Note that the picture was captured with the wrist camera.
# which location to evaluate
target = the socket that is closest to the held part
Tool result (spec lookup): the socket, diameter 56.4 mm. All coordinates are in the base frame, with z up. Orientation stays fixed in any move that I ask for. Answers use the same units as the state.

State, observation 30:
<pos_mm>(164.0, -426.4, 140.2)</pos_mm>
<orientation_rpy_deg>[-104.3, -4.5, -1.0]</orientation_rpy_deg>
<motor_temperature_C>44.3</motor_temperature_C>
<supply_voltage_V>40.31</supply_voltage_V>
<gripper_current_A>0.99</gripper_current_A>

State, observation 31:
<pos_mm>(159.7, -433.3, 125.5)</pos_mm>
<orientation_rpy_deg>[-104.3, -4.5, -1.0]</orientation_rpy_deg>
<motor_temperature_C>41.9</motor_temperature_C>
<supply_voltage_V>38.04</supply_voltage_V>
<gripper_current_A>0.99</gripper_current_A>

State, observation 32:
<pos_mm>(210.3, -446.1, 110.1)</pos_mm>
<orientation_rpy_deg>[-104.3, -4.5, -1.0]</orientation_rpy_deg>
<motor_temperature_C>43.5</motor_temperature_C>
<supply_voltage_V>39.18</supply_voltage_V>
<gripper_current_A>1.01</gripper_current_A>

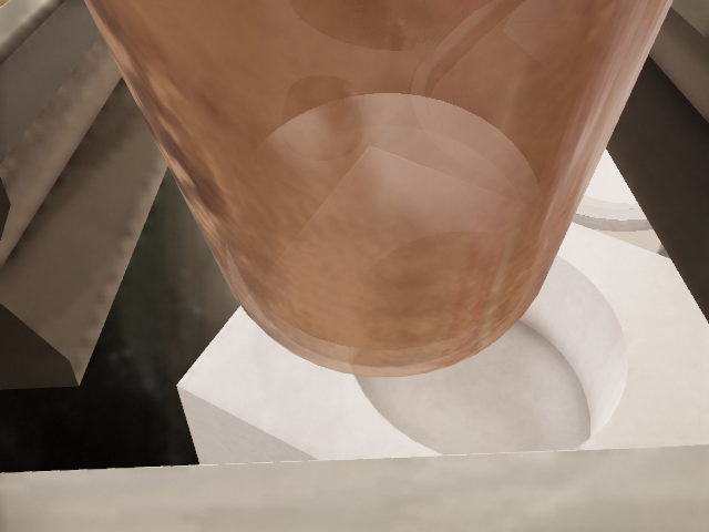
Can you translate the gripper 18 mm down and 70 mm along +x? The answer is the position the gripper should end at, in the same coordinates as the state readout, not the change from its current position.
(280.3, -446.1, 92.1)
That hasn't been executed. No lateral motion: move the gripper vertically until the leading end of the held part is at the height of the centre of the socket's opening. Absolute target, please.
(210.3, -446.1, 73.7)
